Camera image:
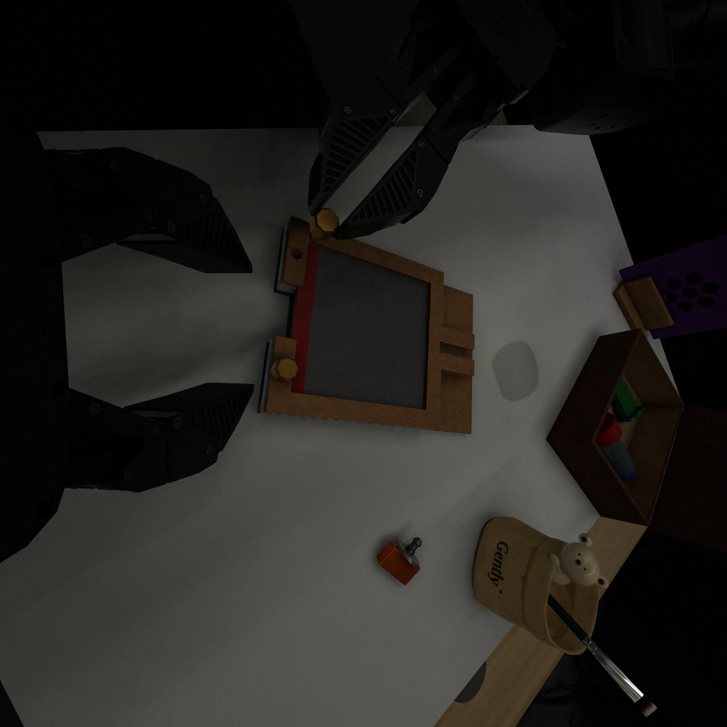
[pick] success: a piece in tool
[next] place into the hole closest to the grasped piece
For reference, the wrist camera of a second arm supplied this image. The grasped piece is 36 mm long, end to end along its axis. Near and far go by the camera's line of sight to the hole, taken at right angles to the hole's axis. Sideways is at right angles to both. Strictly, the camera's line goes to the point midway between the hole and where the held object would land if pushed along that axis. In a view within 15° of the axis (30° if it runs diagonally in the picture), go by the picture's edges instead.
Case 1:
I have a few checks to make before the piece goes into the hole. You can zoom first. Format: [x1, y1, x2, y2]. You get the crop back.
[250, 180, 350, 280]
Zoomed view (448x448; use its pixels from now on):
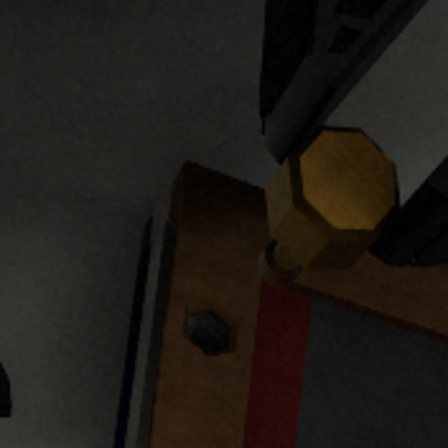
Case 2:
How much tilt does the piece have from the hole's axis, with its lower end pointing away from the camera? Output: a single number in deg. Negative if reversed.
8
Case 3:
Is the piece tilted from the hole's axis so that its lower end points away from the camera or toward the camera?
Away
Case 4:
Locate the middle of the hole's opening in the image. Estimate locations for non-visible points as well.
(210, 328)
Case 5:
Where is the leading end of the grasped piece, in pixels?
(270, 275)
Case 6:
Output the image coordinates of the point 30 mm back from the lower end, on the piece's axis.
(332, 199)
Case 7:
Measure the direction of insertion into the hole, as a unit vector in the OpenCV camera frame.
[-0.49, 0.14, 0.86]
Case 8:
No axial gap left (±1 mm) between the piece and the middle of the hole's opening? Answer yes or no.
No
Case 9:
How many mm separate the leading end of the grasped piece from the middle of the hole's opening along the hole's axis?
22.3 mm
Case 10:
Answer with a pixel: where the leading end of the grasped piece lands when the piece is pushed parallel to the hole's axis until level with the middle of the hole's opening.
(221, 335)
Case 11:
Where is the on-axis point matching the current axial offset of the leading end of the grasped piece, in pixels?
(259, 267)
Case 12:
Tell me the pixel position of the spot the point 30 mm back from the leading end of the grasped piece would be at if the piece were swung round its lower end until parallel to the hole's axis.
(350, 178)
